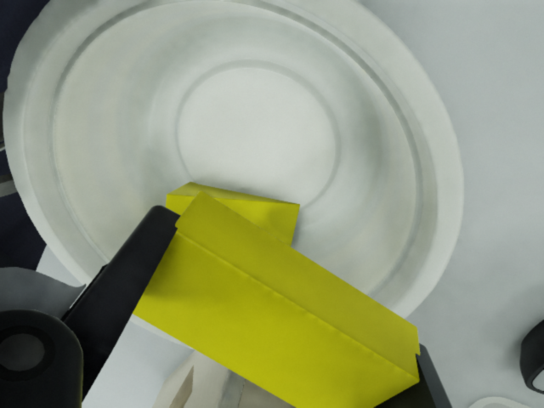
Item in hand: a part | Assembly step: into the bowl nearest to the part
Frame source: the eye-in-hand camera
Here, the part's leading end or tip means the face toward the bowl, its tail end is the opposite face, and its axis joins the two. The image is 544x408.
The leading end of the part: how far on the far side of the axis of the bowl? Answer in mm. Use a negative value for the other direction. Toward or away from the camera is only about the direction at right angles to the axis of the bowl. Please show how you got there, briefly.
Leading end at (279, 295), bowl at (216, 219)
Gap along the axis ≈ 35.3 mm
Pushed straight in, it lands at (299, 215)
Its miss has a component of 34.8 px nearer to the camera
Scale that way ≈ 2.41 px/mm
Offset = 34.8 / 2.41 = 14.4 mm
So: -14.4
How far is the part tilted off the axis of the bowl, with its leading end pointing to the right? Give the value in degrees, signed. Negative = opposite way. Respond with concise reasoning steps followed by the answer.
Leading end at (279, 295)
10 mm back along its center line: (270, 327)
If it were straight, that would be at (271, 327)
The difference has a component of 1.1 px to the left
At about 4.44 px/mm, that's 1.1 / 4.44 = 0.2 mm
Its tail end leans asin(0.2 / 10) = 1° that way, so its leading end points to the right
So: 1
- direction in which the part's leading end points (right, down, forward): [0.22, -0.53, 0.82]
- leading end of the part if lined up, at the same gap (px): (174, 294)
